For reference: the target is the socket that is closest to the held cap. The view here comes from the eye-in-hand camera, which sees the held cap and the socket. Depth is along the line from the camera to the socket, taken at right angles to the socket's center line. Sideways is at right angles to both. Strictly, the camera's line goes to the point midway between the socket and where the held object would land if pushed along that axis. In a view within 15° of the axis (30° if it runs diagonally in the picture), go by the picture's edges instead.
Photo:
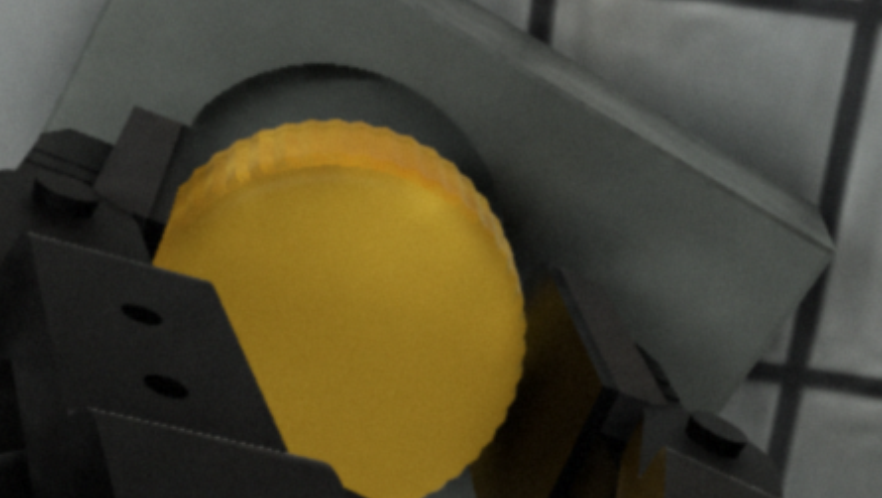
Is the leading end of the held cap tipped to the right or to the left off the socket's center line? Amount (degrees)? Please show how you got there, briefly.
Leading end at (328, 303)
10 mm back along its center line: (330, 337)
If it were straight, that would be at (312, 338)
The difference has a component of 16.0 px to the right
At about 10.09 px/mm, that's 16.0 / 10.09 = 1.6 mm
Its tail end leans asin(1.6 / 10) = 9° that way, so its leading end points to the left
Answer: left, 9 degrees
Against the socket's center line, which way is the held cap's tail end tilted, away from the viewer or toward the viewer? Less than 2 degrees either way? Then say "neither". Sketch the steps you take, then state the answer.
Leading end at (328, 303)
10 mm back along its center line: (330, 337)
If it were straight, that would be at (312, 338)
The difference has a component of 8.1 px toward the viewer
At about 9.23 px/mm, that's 8.1 / 9.23 = 0.9 mm
Its tail end leans asin(0.9 / 10) = 5° that way, so its leading end points away from the viewer
Answer: toward
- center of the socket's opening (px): (326, 240)
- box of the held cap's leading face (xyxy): [139, 118, 516, 473]
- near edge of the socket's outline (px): (403, 83)
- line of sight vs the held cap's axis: 20 degrees
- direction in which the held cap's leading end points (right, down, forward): [-0.07, -0.34, 0.94]
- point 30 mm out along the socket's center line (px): (276, 335)
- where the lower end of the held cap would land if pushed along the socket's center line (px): (355, 246)
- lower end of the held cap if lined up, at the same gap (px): (296, 296)
